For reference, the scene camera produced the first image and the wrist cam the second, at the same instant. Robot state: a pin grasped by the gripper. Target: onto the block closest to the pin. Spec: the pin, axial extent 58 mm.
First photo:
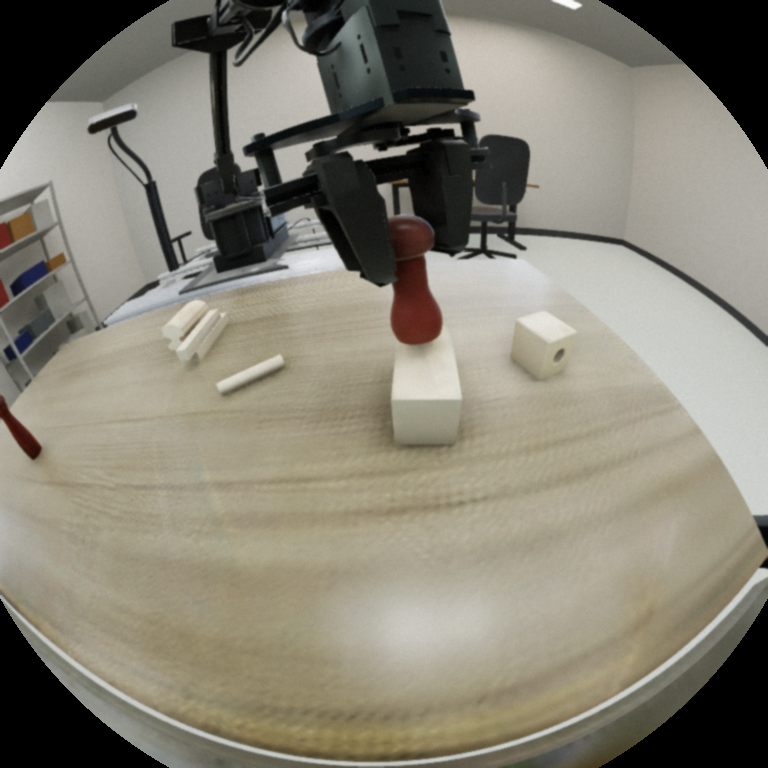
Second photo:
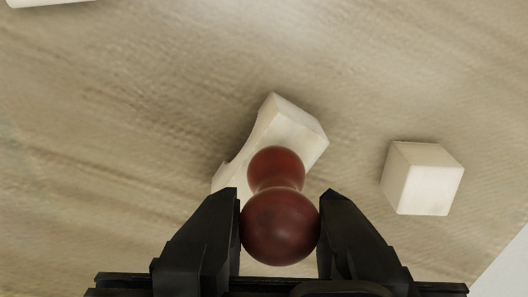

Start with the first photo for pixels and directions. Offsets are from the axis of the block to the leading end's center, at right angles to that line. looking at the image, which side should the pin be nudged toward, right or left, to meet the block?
right

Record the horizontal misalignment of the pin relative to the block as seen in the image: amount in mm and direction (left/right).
3.1 mm left

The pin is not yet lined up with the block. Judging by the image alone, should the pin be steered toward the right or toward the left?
Toward the right

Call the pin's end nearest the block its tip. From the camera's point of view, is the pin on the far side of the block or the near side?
The far side

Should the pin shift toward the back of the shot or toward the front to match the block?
Toward the front

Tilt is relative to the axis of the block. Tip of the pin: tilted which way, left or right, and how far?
7° to the right
